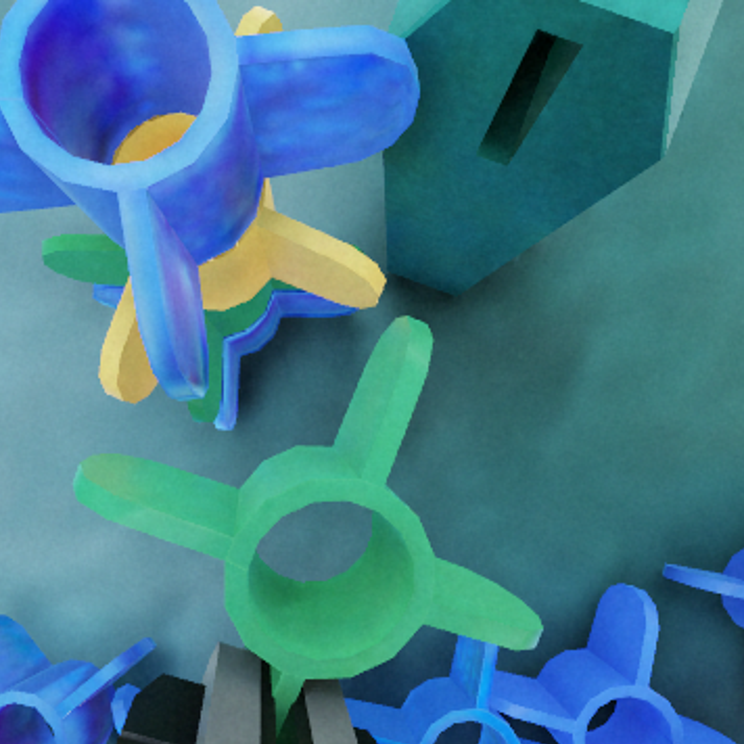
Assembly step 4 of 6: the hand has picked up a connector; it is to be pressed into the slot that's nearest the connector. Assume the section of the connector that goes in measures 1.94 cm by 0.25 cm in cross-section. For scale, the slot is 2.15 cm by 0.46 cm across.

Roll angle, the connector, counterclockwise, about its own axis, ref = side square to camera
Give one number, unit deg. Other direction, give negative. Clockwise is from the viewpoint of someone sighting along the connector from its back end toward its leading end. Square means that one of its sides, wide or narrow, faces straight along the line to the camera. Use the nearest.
-14

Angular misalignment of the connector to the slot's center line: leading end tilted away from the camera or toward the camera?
toward

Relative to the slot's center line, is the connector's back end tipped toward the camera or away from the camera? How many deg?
away, 7°

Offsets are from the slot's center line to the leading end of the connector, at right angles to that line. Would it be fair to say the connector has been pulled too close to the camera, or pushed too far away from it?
pulled

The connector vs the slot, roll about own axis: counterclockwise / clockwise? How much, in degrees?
clockwise, 11°

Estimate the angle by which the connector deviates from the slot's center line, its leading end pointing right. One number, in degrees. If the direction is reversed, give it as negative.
+2
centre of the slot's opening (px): (519, 109)
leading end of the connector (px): (411, 321)
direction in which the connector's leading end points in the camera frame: [0.36, -0.92, -0.12]
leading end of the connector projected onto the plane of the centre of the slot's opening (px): (497, 88)
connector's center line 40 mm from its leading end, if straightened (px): (287, 655)
